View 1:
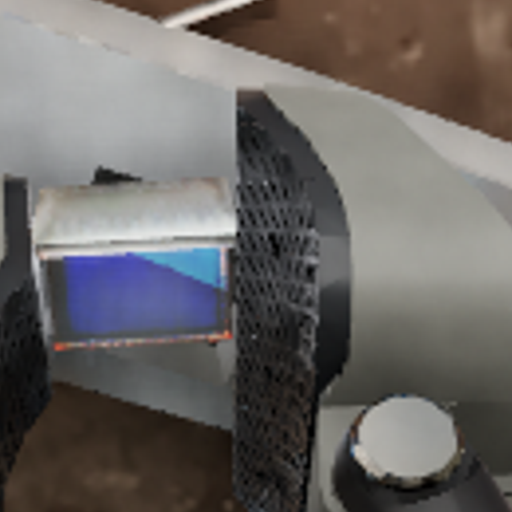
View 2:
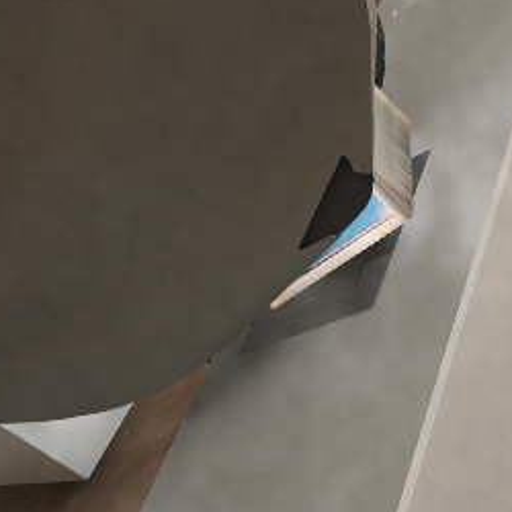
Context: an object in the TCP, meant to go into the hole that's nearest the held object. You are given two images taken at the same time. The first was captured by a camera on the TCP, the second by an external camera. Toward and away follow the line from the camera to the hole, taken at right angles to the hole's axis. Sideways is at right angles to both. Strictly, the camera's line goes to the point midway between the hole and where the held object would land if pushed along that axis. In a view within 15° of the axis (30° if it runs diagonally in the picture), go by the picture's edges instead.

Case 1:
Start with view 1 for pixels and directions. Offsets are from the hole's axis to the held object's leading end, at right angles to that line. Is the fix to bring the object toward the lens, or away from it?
Away from the lens, 3.3 mm.
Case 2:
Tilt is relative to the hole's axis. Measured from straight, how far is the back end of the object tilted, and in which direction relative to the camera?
3°, toward the camera
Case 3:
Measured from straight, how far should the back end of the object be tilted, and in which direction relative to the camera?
3°, away from the camera
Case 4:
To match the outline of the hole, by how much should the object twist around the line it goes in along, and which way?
Clockwise, 22°.
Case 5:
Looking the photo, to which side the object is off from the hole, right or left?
Left
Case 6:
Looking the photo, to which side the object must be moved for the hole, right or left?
Right
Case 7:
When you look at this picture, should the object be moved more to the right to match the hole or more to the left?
right
